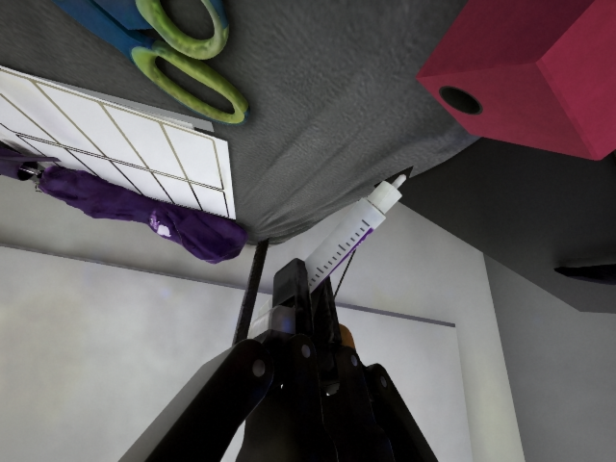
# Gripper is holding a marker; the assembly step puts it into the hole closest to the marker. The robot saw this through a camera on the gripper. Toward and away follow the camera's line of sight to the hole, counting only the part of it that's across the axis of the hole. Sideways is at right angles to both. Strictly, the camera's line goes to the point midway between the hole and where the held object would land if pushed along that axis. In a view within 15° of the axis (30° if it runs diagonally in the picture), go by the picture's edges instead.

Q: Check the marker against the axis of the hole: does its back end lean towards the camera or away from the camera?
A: towards

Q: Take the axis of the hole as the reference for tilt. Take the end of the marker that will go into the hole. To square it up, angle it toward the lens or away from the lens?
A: Toward the lens

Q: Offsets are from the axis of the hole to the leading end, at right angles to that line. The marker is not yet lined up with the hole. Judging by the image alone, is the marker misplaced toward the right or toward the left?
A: Toward the right

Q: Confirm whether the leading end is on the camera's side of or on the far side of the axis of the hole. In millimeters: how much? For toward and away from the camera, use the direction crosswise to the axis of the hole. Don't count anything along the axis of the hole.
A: camera's side, 0.3 mm
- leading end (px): (404, 175)
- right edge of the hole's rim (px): (478, 111)
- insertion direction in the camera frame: [0.51, -0.73, -0.46]
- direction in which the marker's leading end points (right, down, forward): [0.64, -0.73, -0.25]
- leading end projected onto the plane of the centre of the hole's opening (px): (466, 104)
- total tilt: 14.0°
